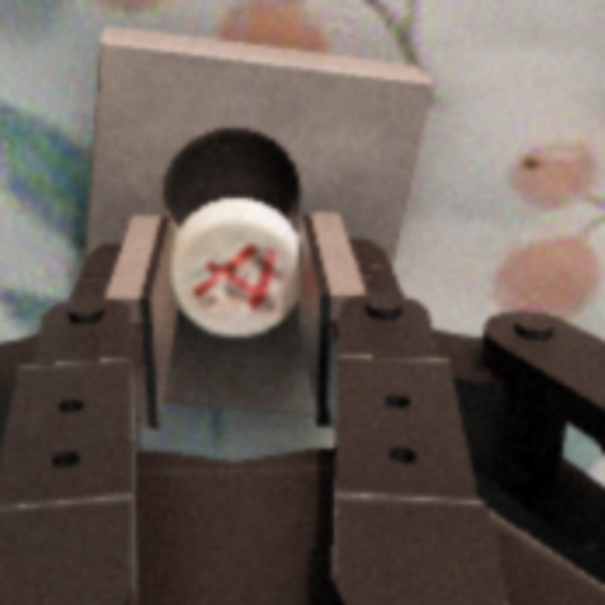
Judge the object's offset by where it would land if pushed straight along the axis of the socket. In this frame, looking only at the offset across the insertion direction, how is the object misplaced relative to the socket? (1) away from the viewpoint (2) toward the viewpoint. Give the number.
1
